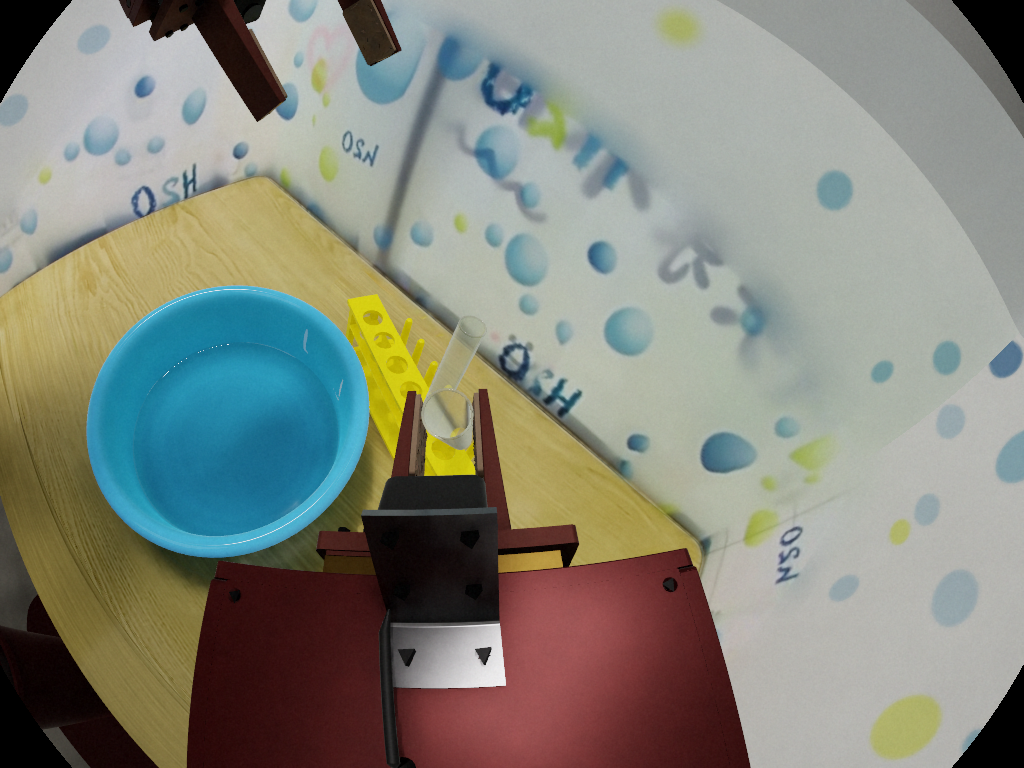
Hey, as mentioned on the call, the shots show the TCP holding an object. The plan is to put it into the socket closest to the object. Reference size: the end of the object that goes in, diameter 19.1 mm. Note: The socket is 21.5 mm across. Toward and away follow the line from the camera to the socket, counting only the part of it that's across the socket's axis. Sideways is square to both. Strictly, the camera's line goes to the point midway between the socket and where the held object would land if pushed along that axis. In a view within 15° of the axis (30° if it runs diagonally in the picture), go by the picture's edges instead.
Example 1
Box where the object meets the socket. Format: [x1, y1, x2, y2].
[410, 370, 520, 480]
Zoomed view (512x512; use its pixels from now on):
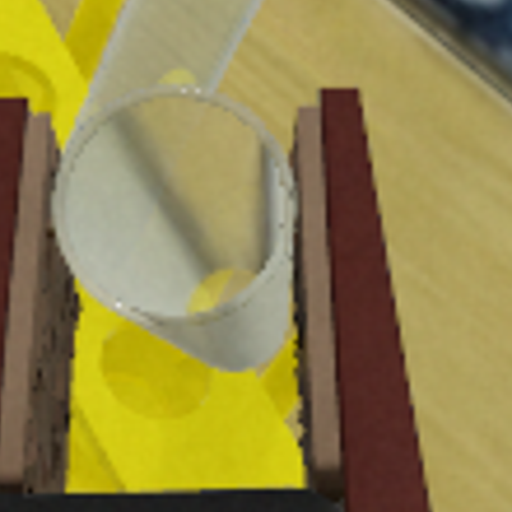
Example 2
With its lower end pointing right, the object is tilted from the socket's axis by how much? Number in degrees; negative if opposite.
3
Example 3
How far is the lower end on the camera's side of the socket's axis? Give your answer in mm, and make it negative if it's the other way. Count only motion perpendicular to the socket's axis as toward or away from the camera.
-11.9
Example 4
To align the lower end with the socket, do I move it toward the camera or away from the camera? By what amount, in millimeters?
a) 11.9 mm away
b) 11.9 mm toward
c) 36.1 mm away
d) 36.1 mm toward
b
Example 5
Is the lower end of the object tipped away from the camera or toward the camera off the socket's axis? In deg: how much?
Away, 32°
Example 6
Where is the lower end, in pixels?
(234, 320)
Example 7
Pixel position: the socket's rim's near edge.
(129, 410)
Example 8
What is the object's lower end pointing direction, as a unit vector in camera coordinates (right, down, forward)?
[-0.10, 0.18, 0.98]
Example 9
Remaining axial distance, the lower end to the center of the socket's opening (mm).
9.6 mm
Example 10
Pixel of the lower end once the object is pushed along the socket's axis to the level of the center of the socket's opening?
(219, 343)
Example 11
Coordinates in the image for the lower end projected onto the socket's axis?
(170, 344)
